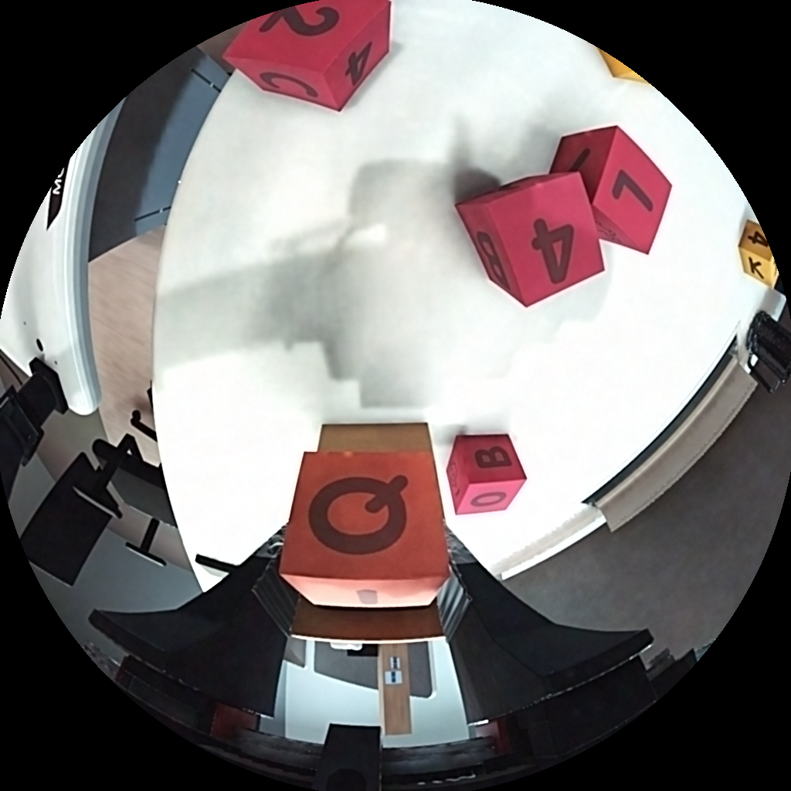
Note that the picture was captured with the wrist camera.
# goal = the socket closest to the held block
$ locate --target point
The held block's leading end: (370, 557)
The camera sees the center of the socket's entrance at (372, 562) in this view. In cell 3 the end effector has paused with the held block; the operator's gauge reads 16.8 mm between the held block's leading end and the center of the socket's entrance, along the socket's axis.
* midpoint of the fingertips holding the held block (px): (368, 528)
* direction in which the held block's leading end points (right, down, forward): [-0.03, 0.80, 0.60]
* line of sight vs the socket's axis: 18°
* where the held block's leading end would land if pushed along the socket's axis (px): (372, 567)
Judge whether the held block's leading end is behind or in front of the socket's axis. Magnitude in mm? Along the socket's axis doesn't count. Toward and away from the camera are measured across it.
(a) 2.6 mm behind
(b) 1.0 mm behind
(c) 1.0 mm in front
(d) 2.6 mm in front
d
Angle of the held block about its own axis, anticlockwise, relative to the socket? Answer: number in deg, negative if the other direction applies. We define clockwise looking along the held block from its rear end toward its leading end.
0
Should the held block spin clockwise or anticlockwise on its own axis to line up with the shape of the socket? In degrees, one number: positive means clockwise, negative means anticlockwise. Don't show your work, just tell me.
0
